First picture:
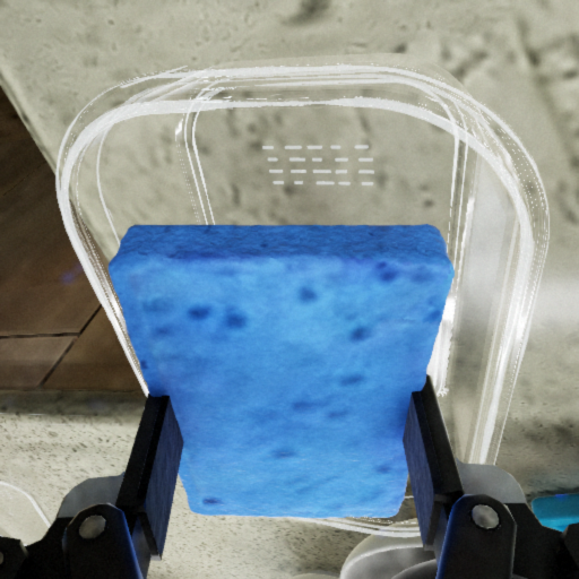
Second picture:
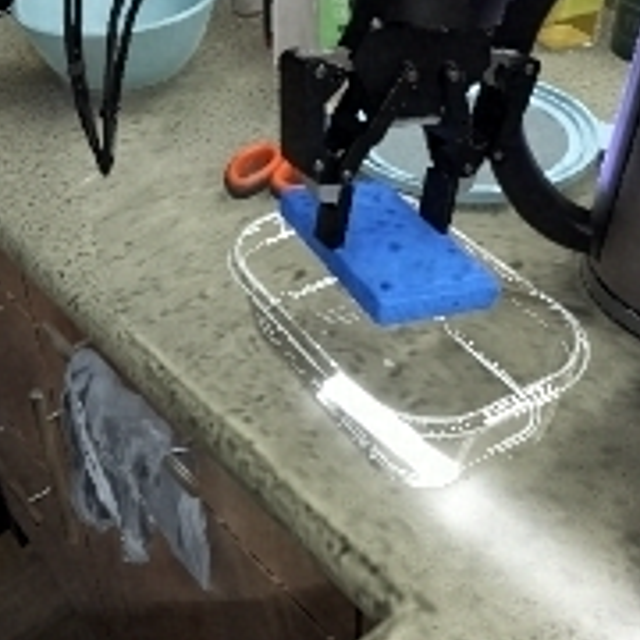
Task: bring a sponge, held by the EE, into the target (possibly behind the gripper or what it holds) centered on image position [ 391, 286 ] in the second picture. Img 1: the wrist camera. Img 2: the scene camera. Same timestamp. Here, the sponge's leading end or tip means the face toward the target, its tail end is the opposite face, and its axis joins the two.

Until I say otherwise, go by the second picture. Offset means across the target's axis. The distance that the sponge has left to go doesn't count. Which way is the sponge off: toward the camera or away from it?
Away from the camera, 12.8 mm.
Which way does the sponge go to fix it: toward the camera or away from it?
Toward the camera, 12.8 mm.
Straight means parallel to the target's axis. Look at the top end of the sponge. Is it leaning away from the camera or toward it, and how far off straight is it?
Away from the camera, 6.2 degrees
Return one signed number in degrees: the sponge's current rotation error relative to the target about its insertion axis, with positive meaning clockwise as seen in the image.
5.1
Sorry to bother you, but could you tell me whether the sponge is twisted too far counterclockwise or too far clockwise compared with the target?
Clockwise
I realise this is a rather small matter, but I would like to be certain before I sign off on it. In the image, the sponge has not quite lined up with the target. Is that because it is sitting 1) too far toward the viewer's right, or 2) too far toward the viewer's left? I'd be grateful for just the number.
2
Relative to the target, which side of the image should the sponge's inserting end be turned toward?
Right
